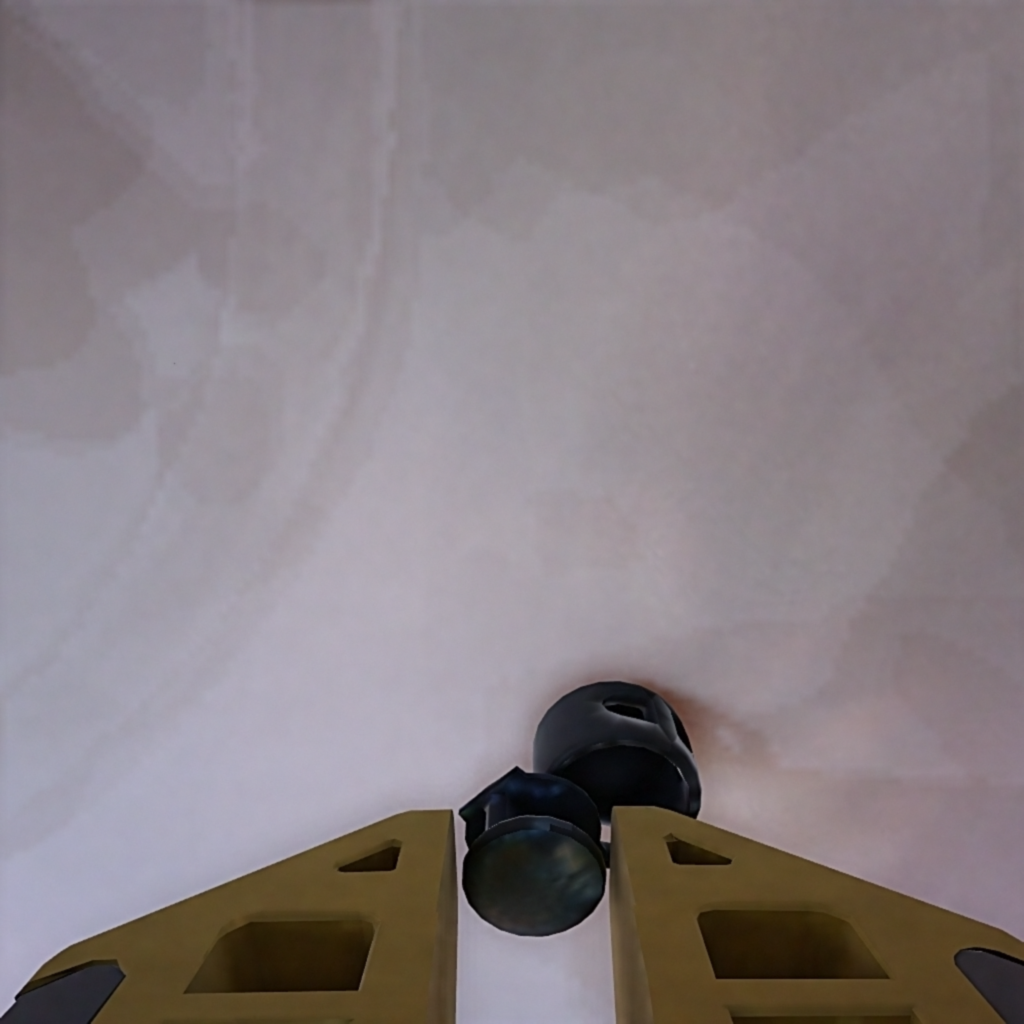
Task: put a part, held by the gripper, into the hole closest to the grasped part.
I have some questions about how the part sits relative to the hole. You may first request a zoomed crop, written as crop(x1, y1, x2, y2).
crop(330, 434, 920, 1024)
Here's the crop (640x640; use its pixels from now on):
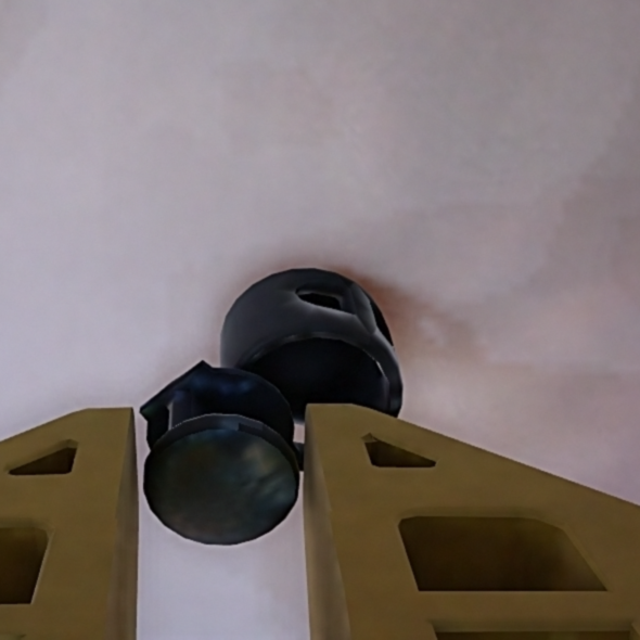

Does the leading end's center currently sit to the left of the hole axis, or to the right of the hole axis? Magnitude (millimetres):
8.6 mm left

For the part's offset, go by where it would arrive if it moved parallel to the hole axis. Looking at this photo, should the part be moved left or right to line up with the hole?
It should be moved right.

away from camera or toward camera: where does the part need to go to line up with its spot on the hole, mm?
toward camera, 0.8 mm

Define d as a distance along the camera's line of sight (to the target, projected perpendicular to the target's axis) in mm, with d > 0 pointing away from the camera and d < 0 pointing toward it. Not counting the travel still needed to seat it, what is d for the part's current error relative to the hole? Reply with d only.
0.8

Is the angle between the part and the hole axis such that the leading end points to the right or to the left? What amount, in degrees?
1.3° right
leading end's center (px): (220, 426)
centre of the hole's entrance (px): (314, 402)
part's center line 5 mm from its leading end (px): (221, 466)
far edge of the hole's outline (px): (320, 462)
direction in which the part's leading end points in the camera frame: [0.00, -0.38, 0.93]
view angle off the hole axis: 38.0°

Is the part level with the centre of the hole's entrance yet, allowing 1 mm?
yes
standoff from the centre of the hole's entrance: 0.8 mm
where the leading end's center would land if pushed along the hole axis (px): (219, 420)
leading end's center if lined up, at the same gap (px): (315, 408)
